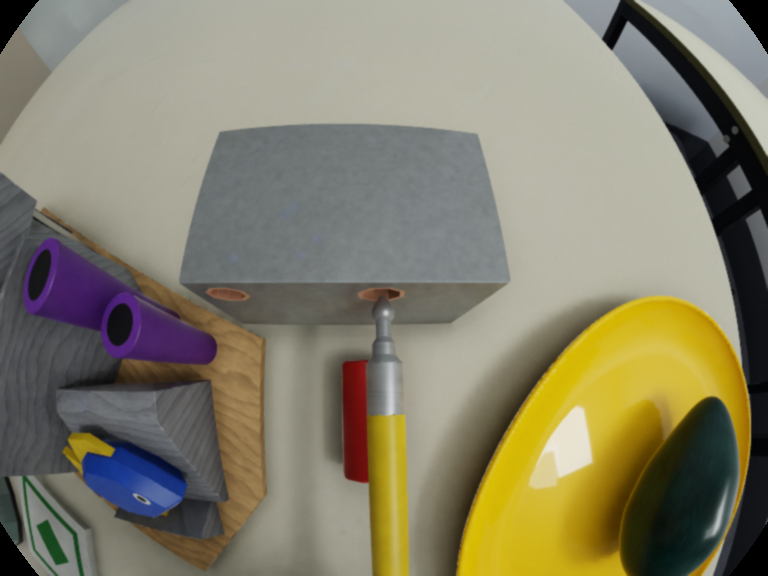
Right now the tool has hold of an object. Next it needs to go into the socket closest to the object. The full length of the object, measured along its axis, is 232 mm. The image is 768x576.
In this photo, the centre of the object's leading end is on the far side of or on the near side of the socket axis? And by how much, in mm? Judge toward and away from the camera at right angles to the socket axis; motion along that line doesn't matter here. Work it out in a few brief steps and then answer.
Leading end at (382,296), socket at (381,294)
Gap along the axis ≈ 0.6 mm
Pushed straight in, it lands at (382,294)
Its miss has a component of 0.5 px to the near side
Scale that way ≈ 1.08 px/mm
Offset = 0.5 / 1.08 = 0.5 mm
Final answer: 0.5 mm to the near side
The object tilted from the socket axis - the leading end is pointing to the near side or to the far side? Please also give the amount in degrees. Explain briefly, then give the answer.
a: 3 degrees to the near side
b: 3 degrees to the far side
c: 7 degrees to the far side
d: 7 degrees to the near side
If it were straight, the object would be seen about 74° from end-on
It's seen about 71° from end-on
Its back end leans 74 - 71 = 3° to the near side, so its leading end points to the far side
Final answer: b
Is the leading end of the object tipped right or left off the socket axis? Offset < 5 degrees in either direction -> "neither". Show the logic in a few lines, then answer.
Leading end at (382,296)
50 mm back along its center line: (388,492)
If it were straight, that would be at (388,488)
The difference has a component of 0.6 px left
At about 4.1 px/mm, that's 0.6 / 4.1 = 0.1 mm
Its back end leans asin(0.1 / 50) = 0° that way
Final answer: neither
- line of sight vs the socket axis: 74 degrees
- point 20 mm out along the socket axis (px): (383,371)
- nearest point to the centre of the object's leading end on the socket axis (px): (381,297)
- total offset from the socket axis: 0.6 mm
